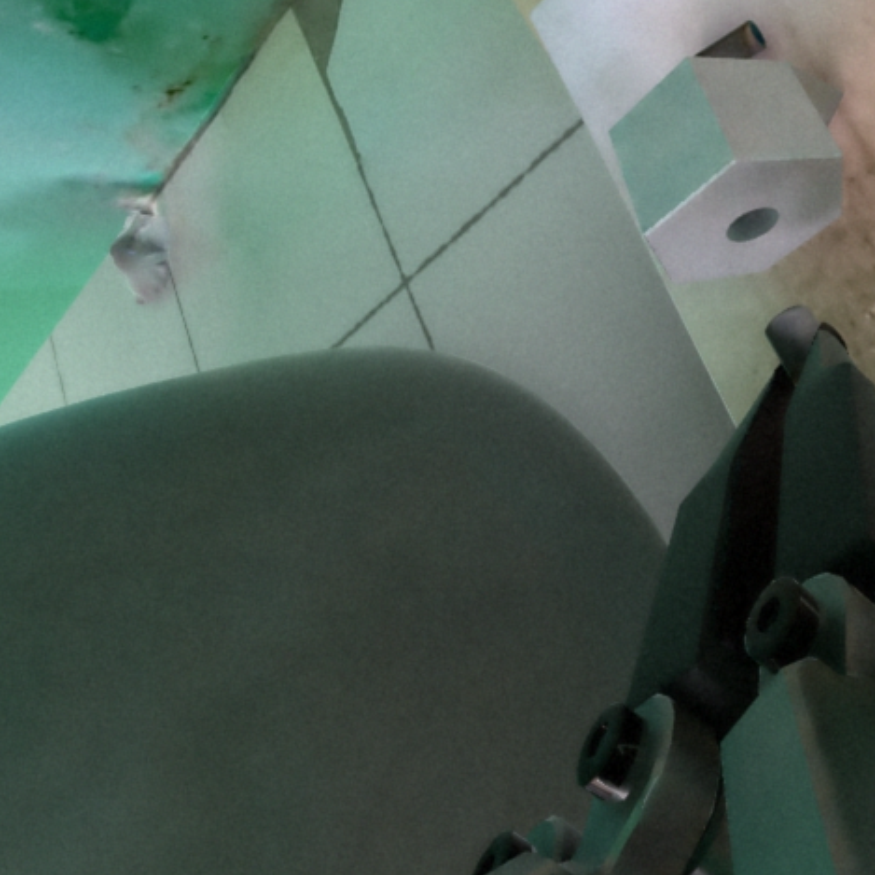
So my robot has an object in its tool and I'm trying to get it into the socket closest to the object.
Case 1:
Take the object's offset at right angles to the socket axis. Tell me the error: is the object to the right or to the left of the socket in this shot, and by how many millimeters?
To the left, 1.8 millimeters
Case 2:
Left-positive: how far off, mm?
1.8 mm
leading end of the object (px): [786, 320]
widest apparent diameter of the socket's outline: 57 px
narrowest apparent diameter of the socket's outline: 27 px
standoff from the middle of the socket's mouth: 20.7 mm
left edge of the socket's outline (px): [726, 237]
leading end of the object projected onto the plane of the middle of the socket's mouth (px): [745, 230]
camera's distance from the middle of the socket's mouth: 12.1 cm
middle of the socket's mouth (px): [752, 225]
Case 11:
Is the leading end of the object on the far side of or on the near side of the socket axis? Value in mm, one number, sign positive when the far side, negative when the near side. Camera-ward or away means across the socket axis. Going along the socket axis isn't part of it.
+0.7
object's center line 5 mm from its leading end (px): [800, 342]
